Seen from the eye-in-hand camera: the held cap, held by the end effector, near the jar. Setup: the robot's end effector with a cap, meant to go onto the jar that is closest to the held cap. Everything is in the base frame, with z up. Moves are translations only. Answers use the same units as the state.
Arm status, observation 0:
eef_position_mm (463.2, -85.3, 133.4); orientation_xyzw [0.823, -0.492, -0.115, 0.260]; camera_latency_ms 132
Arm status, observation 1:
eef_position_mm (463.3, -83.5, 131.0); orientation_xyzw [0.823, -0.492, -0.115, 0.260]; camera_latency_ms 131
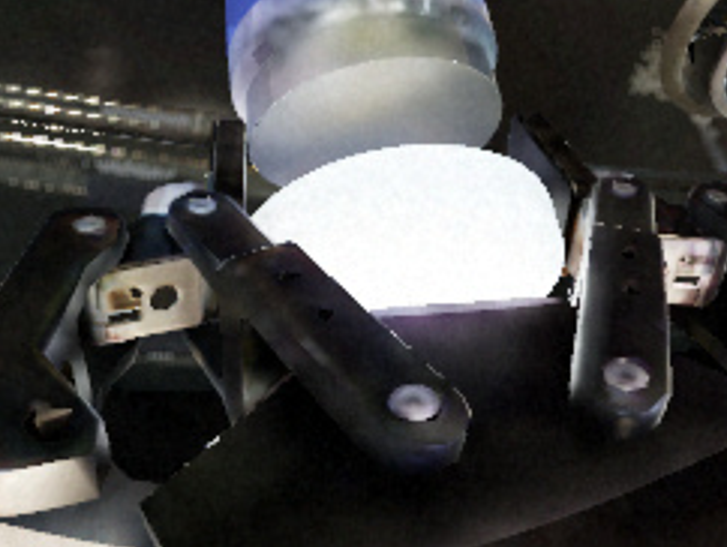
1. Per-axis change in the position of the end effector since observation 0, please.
(0.1, 1.8, -2.4)
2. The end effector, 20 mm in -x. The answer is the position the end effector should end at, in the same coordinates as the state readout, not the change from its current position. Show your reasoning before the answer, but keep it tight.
Now at (463.3, -83.5, 131.0)
Move by (-20.0, 0.0, 0.0)
x: 463.3 - 20.0 = 443.3
y: -83.5 + 0.0 = -83.5
z: 131.0 + 0.0 = 131.0
Answer: (443.3, -83.5, 131.0)
